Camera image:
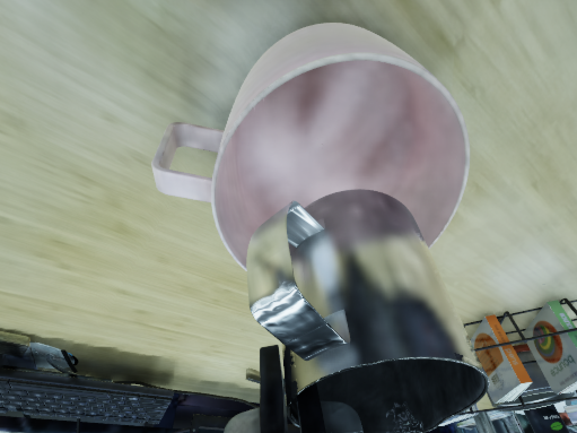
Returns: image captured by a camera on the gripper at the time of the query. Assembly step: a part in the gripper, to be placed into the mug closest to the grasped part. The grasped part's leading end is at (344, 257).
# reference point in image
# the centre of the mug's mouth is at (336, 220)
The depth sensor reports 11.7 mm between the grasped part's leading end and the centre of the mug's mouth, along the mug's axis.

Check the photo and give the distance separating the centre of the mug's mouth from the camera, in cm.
15.2 cm

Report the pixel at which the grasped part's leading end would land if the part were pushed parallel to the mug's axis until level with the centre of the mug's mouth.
(341, 243)

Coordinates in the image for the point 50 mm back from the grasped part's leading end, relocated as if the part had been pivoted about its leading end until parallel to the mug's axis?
(361, 336)

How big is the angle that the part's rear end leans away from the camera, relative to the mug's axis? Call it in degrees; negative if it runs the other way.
-5.0

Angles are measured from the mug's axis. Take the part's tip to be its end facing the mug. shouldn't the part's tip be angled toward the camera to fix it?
yes

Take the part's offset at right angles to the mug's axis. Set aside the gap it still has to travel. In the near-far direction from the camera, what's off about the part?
It's too far from the camera.

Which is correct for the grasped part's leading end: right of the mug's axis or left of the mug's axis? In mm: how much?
0 mm

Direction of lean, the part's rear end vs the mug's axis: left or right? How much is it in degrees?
Right, 1.3 degrees

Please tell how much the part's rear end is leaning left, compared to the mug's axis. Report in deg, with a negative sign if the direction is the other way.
-1.3
